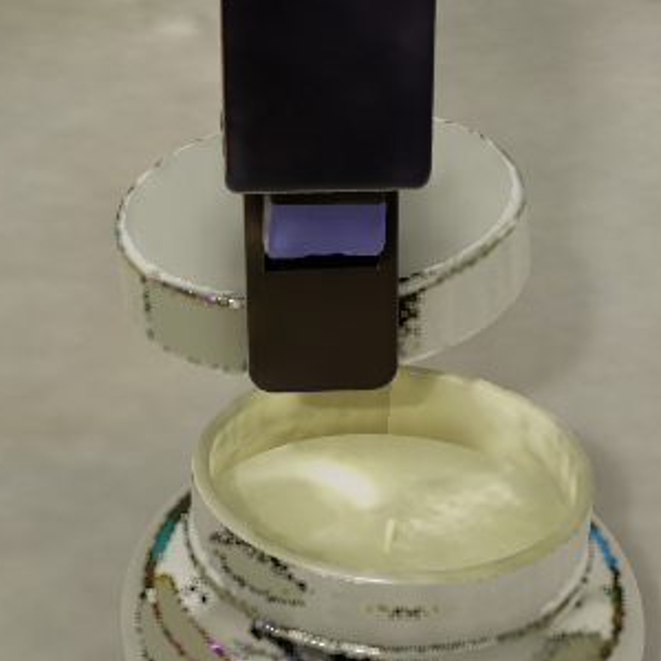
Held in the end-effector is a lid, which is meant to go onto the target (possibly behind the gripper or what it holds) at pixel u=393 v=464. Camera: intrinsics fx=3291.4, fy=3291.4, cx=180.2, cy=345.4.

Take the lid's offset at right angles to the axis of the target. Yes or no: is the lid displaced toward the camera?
No

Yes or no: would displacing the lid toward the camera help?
Yes

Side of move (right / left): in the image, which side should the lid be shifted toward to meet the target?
Right

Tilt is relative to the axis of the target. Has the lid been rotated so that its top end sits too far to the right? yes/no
no

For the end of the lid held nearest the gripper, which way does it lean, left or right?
left

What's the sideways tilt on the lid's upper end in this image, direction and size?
Left, 8°
